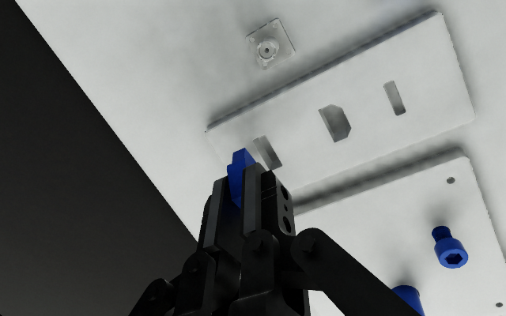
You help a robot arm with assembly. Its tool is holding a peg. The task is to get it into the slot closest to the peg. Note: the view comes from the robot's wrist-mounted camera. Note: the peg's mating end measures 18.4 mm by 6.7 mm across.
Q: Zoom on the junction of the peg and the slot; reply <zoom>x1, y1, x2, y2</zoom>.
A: <zoom>200, 90, 310, 200</zoom>
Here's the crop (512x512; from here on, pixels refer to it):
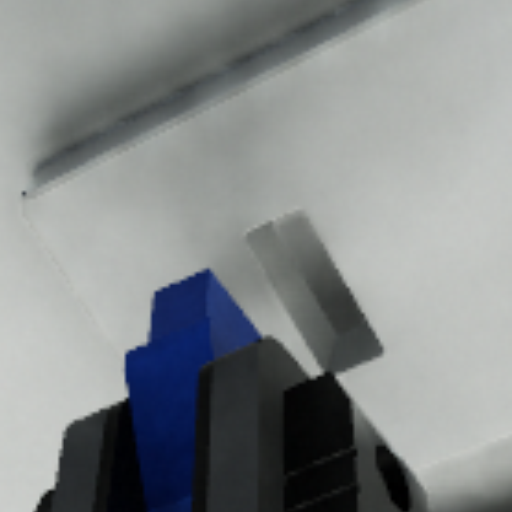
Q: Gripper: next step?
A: Tilt the peg's back end 11° left and 12° closer to the camera, pivoting on its leading end. Move the peg 7.4 mm right and 2.8 mm closer to the camera. Then guide it straight in.
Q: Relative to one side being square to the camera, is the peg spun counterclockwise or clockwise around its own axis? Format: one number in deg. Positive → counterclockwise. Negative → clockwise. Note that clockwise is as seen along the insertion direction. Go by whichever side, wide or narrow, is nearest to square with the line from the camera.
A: 33
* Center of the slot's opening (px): [314, 295]
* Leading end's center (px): [227, 338]
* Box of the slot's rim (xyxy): [240, 207, 386, 379]
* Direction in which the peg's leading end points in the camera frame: [0.03, -0.67, 0.74]
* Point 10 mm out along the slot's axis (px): [302, 337]
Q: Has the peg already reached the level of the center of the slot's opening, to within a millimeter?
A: No
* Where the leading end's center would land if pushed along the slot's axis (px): [243, 295]
